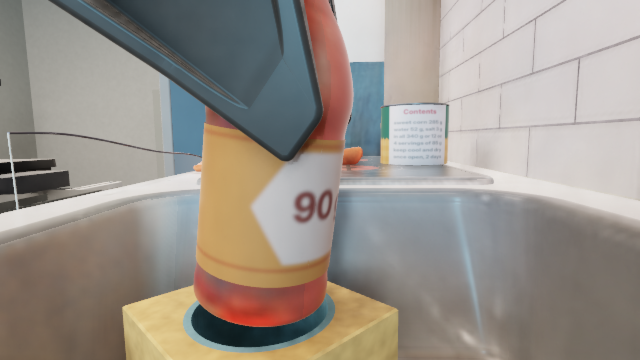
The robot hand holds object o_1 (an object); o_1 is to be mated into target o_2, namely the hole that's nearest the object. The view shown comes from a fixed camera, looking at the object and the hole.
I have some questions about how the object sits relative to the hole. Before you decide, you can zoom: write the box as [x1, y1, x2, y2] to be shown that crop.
[100, 70, 390, 360]
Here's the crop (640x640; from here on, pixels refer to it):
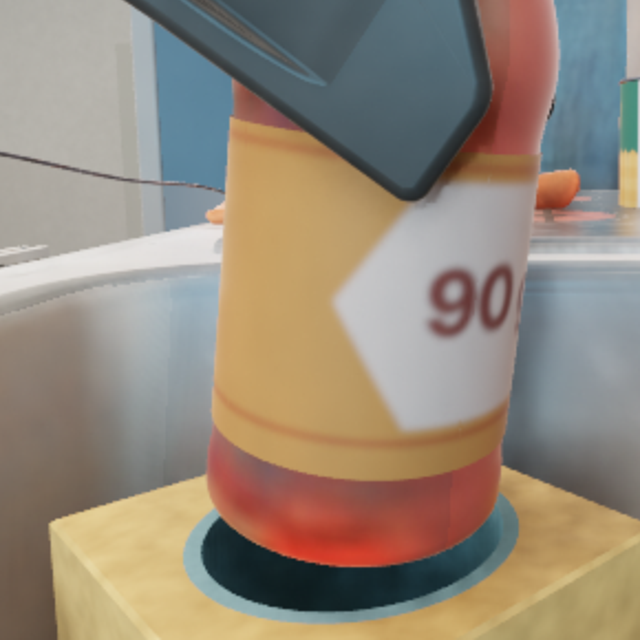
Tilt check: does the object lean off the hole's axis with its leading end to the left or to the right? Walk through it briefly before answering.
Leading end at [355, 491]
30 mm back along its center line: [379, 247]
If it were straight, that would be at [347, 243]
The difference has a component of 31.3 px to the right
At about 8.84 px/mm, that's 31.3 / 8.84 = 3.5 mm
Its rear end leans asin(3.5 / 30) = 7° that way, so its leading end points to the left
Final answer: Left
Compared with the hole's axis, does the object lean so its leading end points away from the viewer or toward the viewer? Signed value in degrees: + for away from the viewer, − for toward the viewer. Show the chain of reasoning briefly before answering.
If it were straight, the object would be seen about 66° from end-on
It's seen about 62° from end-on
Its rear end leans 66 - 62 = 4° toward the viewer, so its leading end points away from the viewer
Final answer: +4
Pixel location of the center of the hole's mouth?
[356, 526]
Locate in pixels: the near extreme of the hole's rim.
[359, 610]
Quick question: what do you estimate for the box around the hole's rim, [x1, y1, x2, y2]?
[202, 467, 503, 612]
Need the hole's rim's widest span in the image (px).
303 px
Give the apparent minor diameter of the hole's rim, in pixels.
142 px
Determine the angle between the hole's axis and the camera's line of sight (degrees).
64°
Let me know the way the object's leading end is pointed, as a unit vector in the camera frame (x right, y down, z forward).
[-0.12, 0.98, 0.17]
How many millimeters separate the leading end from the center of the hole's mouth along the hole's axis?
4.5 mm
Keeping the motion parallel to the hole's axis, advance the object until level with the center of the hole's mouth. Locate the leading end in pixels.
[356, 527]
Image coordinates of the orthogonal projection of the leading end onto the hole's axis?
[355, 490]
